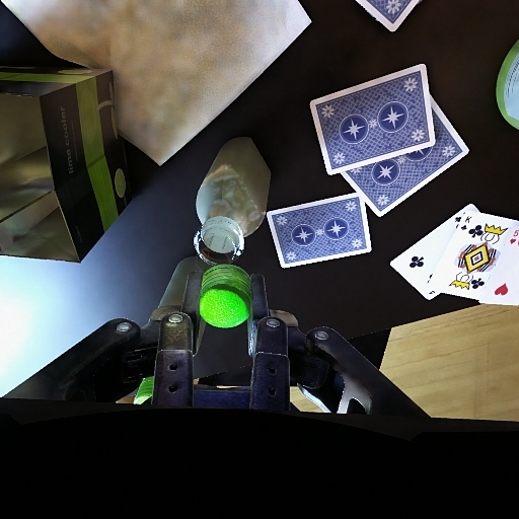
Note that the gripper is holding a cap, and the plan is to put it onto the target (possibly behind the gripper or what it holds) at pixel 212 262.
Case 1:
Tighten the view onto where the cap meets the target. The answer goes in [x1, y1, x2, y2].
[170, 210, 300, 340]
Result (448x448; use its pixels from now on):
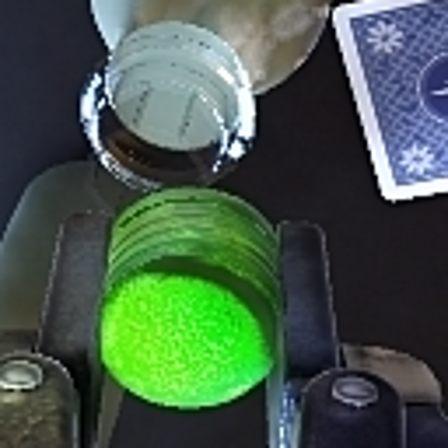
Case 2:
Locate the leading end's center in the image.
(192, 263)
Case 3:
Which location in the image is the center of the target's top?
(147, 180)
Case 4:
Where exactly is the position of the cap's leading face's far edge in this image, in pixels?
(171, 334)
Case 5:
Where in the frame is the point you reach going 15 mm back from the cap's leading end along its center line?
(189, 324)
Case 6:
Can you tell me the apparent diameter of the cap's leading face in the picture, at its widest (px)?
180 px
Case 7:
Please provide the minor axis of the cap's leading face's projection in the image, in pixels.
150 px
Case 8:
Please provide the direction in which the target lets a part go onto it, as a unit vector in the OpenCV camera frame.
[0.07, -0.53, 0.85]
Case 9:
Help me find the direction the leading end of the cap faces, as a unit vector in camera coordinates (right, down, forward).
[-0.05, -0.49, 0.87]
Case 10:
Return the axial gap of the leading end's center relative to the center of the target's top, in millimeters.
20 mm
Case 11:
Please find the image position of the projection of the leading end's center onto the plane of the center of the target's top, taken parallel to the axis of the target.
(210, 187)
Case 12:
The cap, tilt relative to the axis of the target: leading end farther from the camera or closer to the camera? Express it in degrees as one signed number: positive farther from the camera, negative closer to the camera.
4
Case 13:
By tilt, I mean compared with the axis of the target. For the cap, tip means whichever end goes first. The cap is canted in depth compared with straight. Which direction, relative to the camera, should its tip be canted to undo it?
Toward the camera
